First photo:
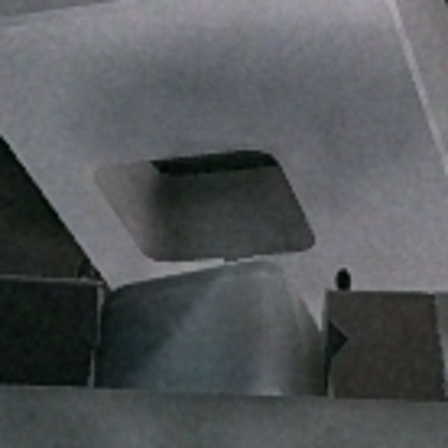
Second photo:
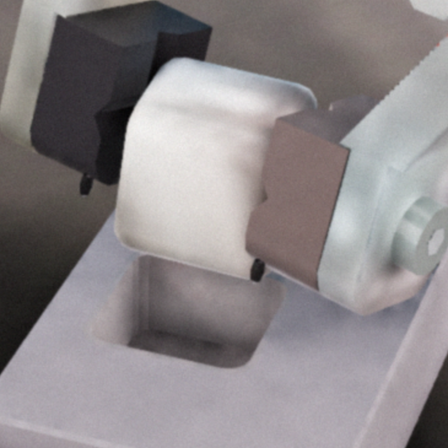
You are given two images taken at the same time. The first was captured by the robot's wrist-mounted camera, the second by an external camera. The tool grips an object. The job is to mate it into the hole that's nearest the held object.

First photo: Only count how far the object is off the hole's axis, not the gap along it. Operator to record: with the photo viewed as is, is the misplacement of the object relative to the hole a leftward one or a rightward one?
Rightward
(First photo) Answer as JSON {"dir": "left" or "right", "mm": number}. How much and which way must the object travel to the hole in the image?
{"dir": "left", "mm": 2.1}
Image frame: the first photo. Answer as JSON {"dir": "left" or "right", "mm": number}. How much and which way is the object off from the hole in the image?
{"dir": "right", "mm": 2.1}
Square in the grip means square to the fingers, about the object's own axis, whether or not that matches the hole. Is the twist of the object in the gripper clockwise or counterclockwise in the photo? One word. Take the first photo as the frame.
counterclockwise
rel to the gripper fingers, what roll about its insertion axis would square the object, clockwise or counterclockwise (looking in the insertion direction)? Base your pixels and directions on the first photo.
clockwise
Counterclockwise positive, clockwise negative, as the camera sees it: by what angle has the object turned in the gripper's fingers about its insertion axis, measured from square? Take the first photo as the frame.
22°
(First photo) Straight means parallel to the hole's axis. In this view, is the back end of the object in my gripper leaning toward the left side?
No
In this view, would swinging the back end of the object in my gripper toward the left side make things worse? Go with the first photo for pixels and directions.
No
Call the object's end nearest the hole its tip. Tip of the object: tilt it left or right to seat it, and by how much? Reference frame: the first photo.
Right by 3°
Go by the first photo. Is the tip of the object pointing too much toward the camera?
No
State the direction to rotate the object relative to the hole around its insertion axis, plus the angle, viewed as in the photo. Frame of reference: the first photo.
clockwise, 4°
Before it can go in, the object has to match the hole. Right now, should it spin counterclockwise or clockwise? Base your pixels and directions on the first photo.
clockwise
